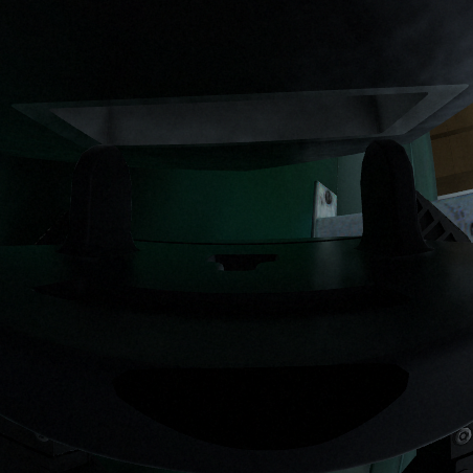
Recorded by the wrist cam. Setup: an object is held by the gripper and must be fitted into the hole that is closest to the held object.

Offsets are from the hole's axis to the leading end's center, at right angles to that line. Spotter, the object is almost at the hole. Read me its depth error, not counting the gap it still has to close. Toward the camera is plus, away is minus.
-3 mm
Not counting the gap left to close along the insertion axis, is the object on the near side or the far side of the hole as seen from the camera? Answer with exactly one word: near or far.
far
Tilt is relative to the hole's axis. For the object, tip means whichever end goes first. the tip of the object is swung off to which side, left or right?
right
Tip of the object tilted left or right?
Right
